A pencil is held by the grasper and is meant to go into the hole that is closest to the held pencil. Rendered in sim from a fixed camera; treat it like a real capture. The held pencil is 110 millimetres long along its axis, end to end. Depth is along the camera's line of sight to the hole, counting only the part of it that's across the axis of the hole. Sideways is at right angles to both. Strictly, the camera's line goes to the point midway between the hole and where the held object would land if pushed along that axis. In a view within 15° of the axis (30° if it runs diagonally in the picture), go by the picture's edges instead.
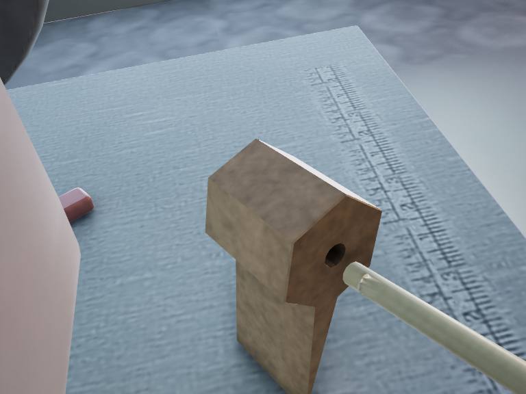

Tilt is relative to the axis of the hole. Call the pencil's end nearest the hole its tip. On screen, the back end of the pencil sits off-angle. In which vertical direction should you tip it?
Down
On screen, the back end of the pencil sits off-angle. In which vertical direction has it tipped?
Up
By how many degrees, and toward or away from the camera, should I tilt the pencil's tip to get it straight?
10 degrees, toward the camera.
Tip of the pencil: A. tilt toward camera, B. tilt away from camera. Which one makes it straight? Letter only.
A
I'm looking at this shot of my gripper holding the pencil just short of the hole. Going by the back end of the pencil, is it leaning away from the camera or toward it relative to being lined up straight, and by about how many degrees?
Toward the camera, 10°
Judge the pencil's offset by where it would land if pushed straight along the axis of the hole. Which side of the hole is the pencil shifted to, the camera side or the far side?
The camera side, 4 mm.
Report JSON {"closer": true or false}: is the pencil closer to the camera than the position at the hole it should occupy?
{"closer": true}
